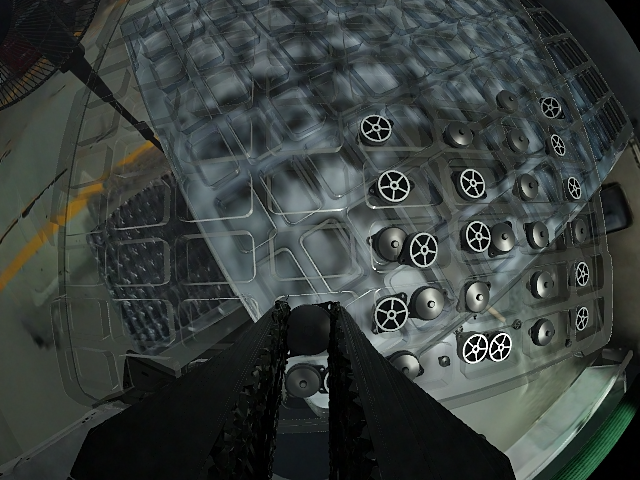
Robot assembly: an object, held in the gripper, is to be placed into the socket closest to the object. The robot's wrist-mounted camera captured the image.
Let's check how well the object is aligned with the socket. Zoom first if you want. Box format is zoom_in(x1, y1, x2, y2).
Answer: zoom_in(230, 230, 410, 410)
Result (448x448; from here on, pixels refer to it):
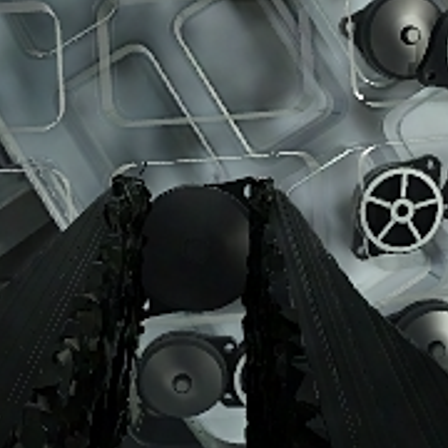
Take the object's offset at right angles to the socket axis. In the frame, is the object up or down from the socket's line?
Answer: It's up from the line in the frame.
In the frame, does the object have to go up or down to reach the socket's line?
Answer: It has to go down in the frame.
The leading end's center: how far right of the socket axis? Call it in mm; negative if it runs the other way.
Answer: -4
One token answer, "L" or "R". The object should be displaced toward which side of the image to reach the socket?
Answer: R
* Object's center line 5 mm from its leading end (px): (196, 249)
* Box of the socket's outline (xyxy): [104, 148, 330, 297]
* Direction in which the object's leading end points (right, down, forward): [-0.04, 0.26, 0.97]
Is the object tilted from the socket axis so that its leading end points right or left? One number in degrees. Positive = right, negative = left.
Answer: 0
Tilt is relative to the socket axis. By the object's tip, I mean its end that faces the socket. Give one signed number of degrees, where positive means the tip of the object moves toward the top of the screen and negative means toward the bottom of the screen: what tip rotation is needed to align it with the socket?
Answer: 8
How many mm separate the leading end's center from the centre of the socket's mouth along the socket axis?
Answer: Hard to tell when looking along the axis: roughly 26 to 40 mm. A look from the side would settle it.
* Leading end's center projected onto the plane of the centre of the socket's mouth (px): (198, 215)
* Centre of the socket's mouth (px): (218, 225)
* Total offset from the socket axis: 4 mm
